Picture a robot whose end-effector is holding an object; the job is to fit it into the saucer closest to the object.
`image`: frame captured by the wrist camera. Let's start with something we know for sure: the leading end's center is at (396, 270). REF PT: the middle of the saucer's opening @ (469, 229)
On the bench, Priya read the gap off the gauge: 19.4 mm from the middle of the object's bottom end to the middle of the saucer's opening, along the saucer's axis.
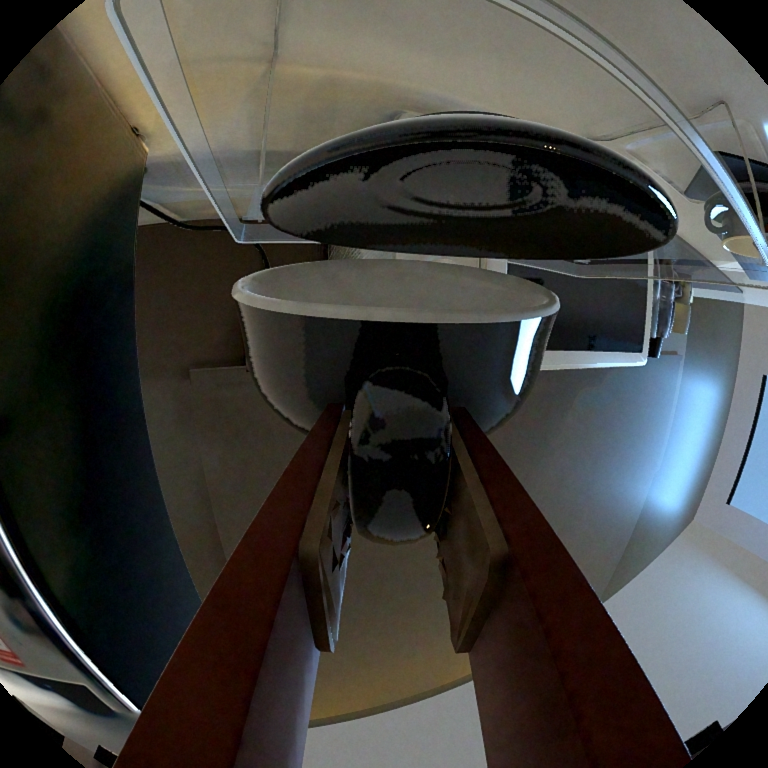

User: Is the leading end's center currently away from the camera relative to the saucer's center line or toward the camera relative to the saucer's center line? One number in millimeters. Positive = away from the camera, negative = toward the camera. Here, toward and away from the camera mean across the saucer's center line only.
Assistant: -18.4

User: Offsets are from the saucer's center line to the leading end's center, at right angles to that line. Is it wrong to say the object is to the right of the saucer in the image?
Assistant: Yes

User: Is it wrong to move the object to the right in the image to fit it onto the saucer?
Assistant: No

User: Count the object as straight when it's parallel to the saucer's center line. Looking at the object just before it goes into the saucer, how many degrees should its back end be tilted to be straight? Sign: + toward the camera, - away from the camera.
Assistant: +12.0°
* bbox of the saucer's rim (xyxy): [271, 143, 668, 259]
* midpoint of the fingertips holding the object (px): (394, 459)
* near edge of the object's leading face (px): (362, 300)
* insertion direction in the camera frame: [0.02, -0.97, -0.24]
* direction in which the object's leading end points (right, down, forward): [0.03, -0.90, -0.43]
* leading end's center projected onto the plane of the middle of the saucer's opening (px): (398, 214)
